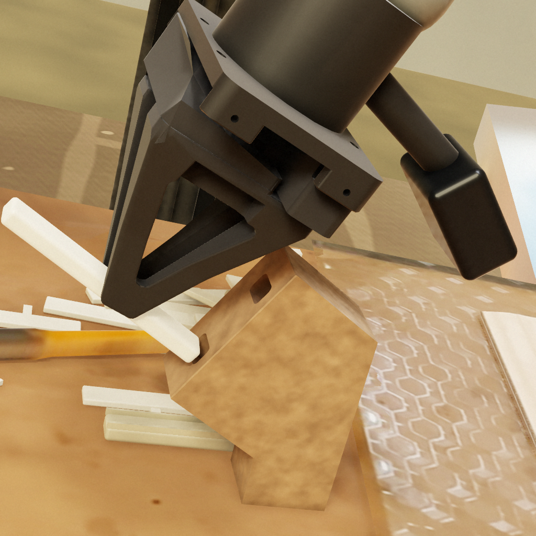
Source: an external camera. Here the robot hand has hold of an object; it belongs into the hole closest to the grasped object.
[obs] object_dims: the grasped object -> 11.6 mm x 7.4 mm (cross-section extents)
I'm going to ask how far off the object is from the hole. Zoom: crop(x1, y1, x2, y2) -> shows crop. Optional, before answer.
crop(130, 290, 230, 390)
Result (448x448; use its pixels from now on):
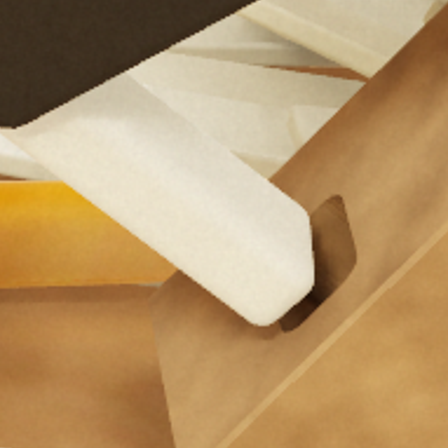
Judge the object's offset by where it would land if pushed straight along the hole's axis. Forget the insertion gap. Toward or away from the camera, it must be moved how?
Away from the camera
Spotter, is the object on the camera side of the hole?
Yes
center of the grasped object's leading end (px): (290, 275)
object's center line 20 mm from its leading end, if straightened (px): (119, 146)
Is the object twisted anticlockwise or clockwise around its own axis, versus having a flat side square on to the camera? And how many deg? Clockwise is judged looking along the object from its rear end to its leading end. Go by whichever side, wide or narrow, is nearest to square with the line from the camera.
clockwise, 26°
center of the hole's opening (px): (311, 262)
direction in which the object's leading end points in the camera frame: [0.69, 0.58, 0.44]
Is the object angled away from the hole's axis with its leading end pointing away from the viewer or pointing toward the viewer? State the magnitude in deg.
away, 1°
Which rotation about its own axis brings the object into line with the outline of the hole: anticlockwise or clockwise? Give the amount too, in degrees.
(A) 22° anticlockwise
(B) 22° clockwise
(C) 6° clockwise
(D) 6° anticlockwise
D
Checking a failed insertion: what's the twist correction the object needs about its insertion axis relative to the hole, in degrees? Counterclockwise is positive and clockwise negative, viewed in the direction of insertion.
6°
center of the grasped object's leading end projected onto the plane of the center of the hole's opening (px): (302, 283)
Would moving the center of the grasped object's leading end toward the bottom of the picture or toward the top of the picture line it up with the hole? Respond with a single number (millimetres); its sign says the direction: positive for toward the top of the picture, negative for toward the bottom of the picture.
1.9
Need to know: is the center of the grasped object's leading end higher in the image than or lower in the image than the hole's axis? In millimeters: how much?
lower, 1.9 mm
